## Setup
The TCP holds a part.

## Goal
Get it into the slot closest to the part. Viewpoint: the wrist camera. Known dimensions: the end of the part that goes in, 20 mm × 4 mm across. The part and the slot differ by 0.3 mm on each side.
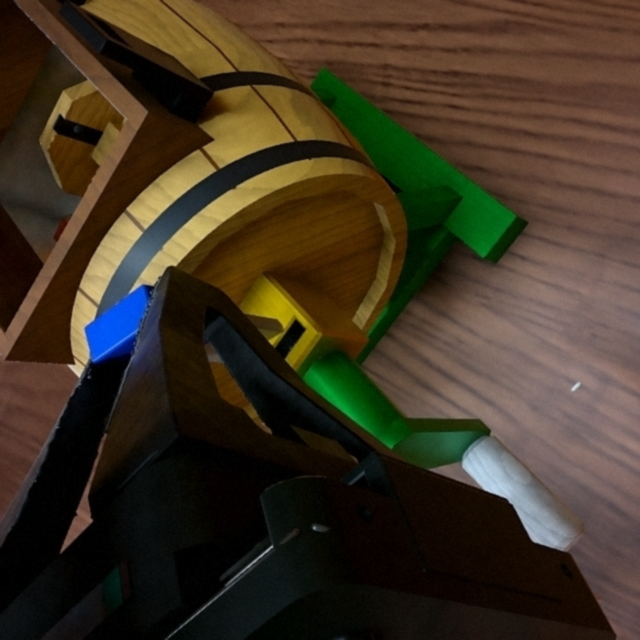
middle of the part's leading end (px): (259, 342)
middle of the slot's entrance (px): (279, 350)
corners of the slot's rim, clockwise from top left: (294, 317), (305, 328), (265, 383), (255, 371)
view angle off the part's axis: 39°
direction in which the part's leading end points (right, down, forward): [0.56, 0.10, 0.82]
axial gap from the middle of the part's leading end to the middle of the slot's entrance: 15.2 mm
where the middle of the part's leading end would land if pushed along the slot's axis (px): (292, 346)
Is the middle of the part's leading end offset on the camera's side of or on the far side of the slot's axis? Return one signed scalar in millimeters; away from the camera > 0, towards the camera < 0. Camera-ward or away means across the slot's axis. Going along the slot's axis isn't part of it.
-4.5
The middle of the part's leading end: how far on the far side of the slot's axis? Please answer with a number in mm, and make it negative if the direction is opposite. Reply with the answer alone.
-4.5
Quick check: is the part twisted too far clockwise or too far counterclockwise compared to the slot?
clockwise
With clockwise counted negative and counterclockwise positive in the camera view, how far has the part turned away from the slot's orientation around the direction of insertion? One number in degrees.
-23°
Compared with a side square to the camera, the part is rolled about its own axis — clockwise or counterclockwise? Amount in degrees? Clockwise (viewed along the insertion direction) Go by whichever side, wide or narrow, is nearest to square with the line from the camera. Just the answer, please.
32° counterclockwise
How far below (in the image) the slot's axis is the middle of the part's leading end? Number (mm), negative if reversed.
-1.7
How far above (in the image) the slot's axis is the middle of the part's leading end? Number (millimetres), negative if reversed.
+1.7
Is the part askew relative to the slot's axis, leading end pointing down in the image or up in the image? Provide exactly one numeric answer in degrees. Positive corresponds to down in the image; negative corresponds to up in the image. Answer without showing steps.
0
